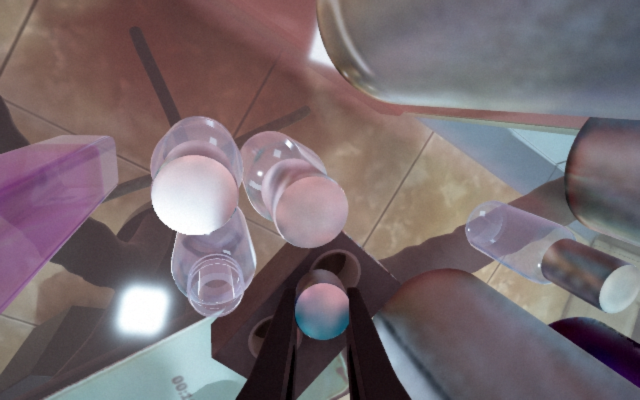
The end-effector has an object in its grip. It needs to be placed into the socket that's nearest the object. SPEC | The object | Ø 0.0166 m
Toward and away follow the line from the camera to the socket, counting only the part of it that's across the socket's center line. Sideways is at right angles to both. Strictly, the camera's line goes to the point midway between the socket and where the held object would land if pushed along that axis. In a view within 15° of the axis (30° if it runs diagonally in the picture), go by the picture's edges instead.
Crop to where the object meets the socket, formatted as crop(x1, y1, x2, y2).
crop(240, 220, 370, 350)
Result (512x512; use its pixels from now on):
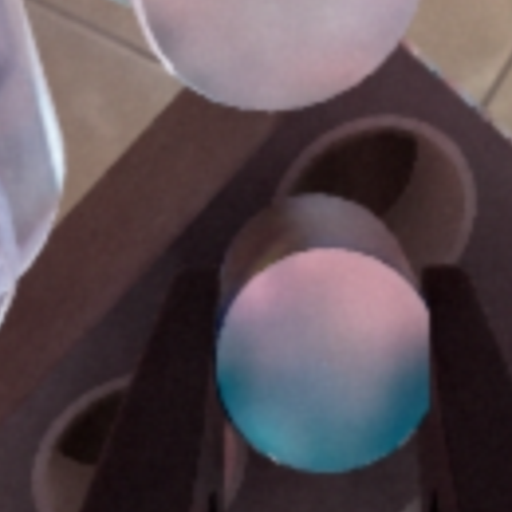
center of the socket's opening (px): (374, 217)
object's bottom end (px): (314, 289)
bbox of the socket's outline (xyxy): [280, 126, 464, 304]
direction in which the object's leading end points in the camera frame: [-0.05, 0.00, 1.00]
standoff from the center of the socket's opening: 4.3 mm
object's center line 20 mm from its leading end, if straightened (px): (386, 420)
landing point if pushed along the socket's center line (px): (301, 266)
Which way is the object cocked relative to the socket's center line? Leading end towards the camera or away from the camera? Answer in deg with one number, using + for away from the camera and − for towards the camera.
20
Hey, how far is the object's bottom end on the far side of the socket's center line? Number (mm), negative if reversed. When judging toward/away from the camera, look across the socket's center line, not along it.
0.2
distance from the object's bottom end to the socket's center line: 7.8 mm
